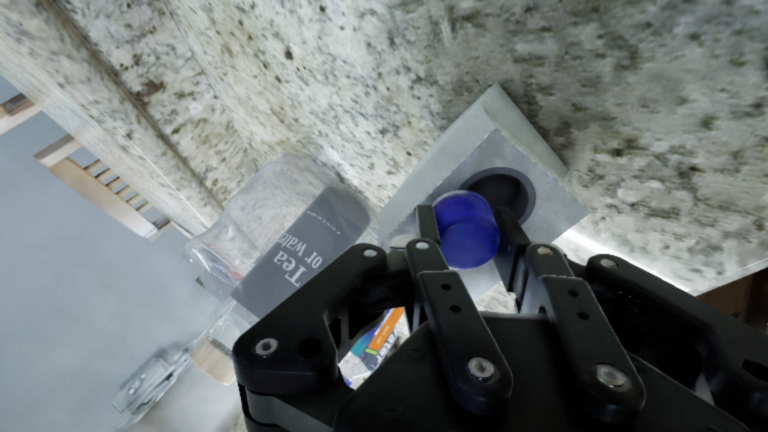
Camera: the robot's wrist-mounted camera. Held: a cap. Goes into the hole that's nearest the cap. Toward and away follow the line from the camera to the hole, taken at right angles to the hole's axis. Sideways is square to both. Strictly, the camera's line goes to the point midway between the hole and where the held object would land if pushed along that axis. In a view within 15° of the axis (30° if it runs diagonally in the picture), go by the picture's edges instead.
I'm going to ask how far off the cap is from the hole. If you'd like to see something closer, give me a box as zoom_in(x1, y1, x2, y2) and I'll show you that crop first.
zoom_in(360, 130, 570, 340)
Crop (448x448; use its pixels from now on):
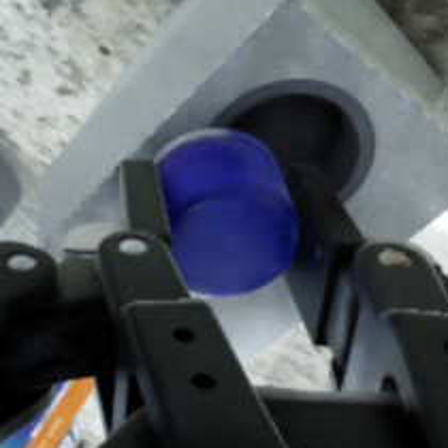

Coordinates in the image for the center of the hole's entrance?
(285, 158)

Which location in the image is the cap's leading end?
(210, 187)

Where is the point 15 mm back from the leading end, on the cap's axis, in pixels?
(220, 225)

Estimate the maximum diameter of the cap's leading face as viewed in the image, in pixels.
138

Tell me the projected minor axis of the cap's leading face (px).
113

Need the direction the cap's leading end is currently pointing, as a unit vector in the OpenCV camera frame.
[0.05, -0.52, 0.85]

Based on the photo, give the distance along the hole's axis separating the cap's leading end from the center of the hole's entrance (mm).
1.8

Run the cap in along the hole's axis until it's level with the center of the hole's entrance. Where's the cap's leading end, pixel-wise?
(209, 183)

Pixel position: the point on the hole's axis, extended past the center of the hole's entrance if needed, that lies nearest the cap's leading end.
(287, 162)
